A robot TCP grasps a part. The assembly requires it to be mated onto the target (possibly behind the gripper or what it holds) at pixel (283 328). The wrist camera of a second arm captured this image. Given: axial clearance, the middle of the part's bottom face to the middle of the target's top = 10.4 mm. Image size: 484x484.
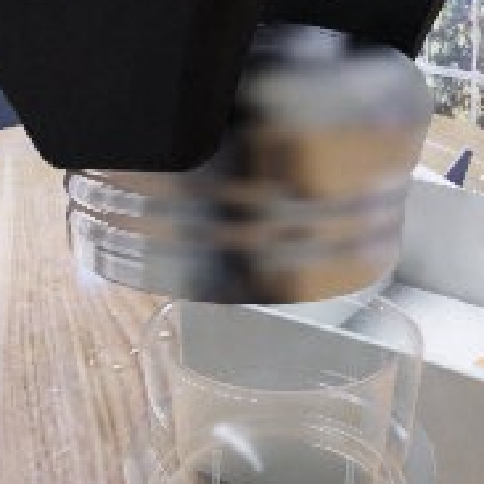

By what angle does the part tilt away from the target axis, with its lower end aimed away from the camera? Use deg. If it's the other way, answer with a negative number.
4
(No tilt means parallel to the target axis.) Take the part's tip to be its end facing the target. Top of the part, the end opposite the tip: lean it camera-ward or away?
Away
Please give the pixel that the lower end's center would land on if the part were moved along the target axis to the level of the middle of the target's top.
(236, 318)
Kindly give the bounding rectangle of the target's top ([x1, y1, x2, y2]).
[141, 275, 423, 406]
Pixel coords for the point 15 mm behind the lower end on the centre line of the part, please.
(243, 85)
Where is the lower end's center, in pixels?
(234, 228)
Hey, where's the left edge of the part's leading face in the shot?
(72, 225)
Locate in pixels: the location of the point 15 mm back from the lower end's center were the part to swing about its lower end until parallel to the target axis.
(231, 83)
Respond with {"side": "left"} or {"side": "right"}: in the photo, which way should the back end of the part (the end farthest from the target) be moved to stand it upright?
{"side": "left"}
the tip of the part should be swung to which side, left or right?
right
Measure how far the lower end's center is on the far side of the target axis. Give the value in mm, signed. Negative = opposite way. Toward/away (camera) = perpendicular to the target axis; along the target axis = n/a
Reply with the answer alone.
2.3
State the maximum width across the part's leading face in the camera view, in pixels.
331 px
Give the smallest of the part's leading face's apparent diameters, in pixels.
125 px
